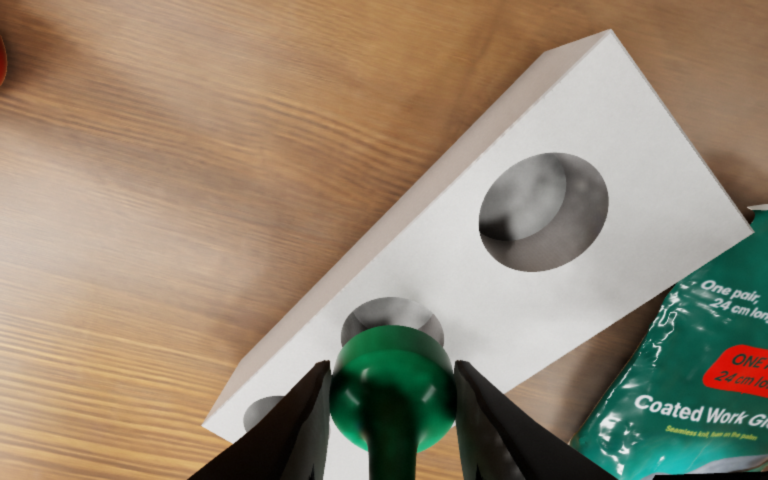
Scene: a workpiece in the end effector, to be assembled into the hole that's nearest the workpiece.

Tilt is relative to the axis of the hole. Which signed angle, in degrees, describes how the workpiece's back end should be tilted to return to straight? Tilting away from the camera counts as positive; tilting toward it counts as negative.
+5°
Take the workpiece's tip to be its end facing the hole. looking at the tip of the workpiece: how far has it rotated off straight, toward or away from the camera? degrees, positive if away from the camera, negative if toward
+5°
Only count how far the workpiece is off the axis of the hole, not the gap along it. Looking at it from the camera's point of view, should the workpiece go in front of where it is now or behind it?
behind
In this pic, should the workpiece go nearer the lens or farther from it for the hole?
Farther
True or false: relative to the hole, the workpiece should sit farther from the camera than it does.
True
